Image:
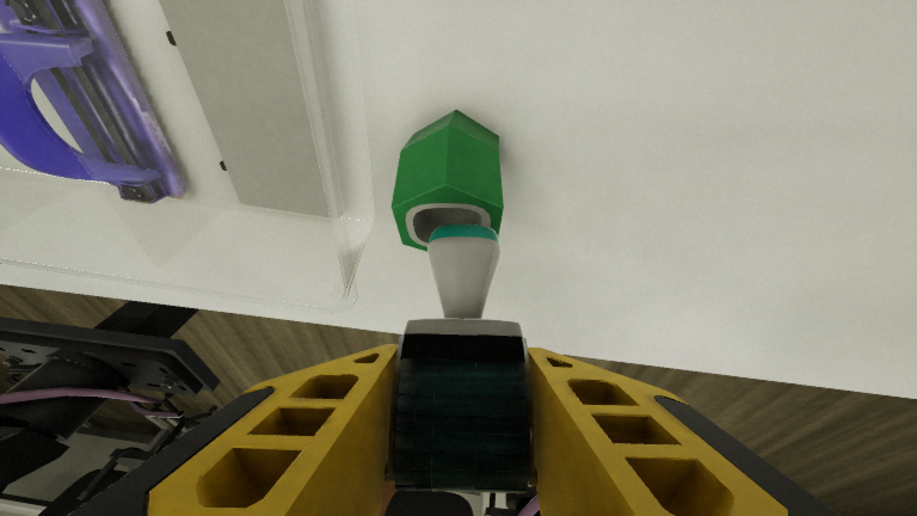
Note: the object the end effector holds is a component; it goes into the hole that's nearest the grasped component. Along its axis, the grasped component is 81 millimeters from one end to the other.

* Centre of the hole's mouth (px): (448, 228)
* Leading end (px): (464, 236)
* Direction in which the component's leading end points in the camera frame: [0.02, -0.84, 0.53]
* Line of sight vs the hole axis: 53°
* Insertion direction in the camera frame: [0.01, -0.85, 0.52]
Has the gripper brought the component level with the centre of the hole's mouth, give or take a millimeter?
No
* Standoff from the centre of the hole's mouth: 5 mm
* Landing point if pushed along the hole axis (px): (464, 225)
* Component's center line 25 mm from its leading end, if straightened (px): (464, 293)
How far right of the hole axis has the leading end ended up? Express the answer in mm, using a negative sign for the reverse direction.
6
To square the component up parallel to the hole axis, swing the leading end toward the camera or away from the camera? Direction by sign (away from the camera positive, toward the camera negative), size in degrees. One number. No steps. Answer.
-1
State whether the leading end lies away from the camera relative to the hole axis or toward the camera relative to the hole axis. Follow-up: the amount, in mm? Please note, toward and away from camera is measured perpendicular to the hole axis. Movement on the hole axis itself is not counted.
2 mm toward
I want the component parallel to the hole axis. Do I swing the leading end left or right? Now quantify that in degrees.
1° left
